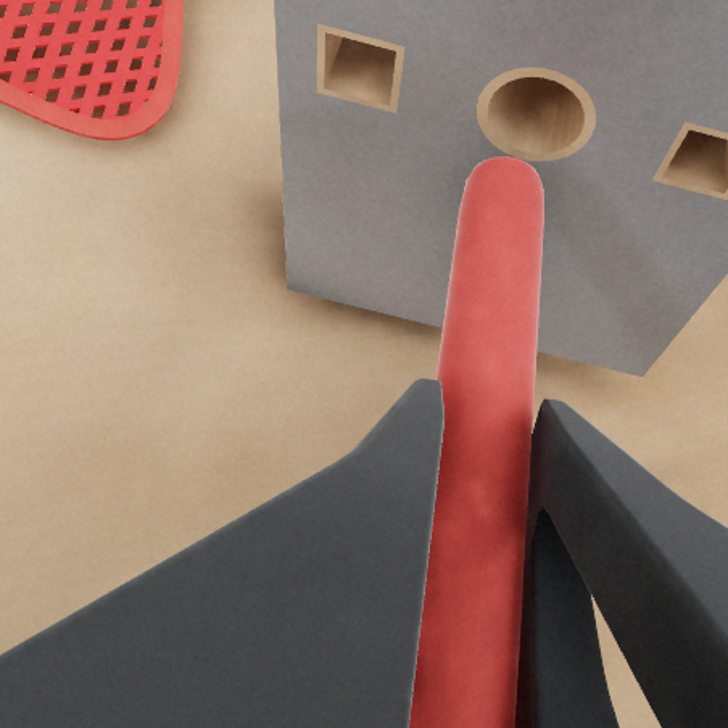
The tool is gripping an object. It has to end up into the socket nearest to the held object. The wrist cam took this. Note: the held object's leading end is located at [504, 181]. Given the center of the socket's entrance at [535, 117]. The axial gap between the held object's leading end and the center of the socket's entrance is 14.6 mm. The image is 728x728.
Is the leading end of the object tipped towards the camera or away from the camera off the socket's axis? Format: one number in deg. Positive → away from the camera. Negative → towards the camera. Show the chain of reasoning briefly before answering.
Leading end at [504, 181]
50 mm back along its center line: [477, 469]
If it were straight, that would be at [445, 468]
The difference has a component of 4.1 px towards the camera
At about 2.89 px/mm, that's 4.1 / 2.89 = 1.4 mm
Its back end leans asin(1.4 / 50) = 2° that way, so its leading end points away from the camera
So: 2
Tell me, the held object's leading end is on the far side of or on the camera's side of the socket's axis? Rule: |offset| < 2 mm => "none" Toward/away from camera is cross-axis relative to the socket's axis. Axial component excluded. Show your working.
Leading end at [504, 181], socket at [535, 117]
Gap along the axis ≈ 14.6 mm
Pushed straight in, it lands at [518, 115]
Its miss has a component of 1.4 px away from the camera
Scale that way ≈ 4.64 px/mm
Offset = 1.4 / 4.64 = 0.3 mm
So: none
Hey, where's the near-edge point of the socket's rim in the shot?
[543, 77]
